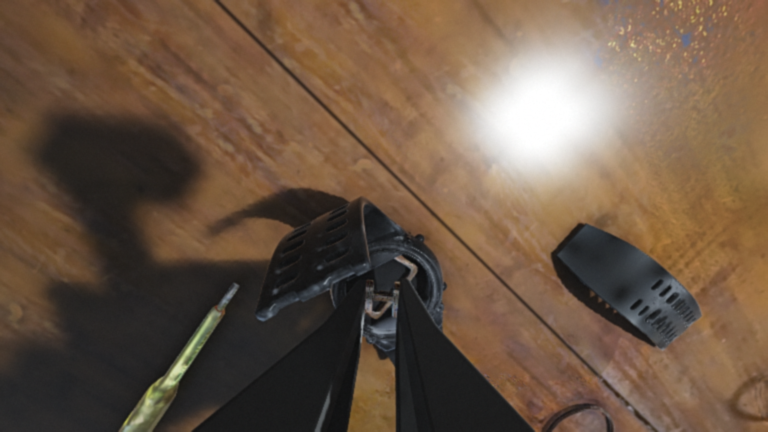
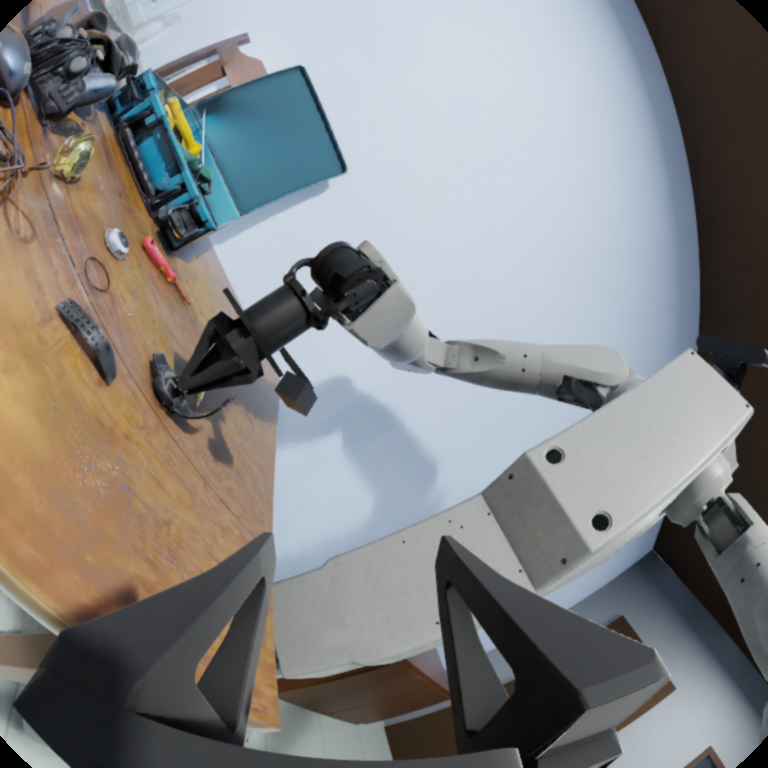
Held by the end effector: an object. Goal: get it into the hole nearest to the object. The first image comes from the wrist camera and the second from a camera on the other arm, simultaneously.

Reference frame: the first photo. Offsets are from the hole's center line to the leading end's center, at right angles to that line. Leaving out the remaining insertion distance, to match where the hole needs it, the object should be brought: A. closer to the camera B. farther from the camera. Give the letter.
B
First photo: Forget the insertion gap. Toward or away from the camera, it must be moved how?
Away from the camera
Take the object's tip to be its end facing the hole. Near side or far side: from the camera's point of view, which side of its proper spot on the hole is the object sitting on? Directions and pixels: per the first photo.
Near side
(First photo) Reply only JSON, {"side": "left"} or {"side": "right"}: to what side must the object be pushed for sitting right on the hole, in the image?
{"side": "right"}
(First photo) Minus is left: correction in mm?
2.2 mm
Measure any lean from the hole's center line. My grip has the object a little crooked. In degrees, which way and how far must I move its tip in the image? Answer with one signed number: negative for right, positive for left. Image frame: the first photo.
7°
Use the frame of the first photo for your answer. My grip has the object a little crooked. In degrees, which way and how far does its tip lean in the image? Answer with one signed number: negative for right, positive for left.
-7°
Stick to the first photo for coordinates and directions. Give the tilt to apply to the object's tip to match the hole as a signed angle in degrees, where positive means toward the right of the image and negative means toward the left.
-7°
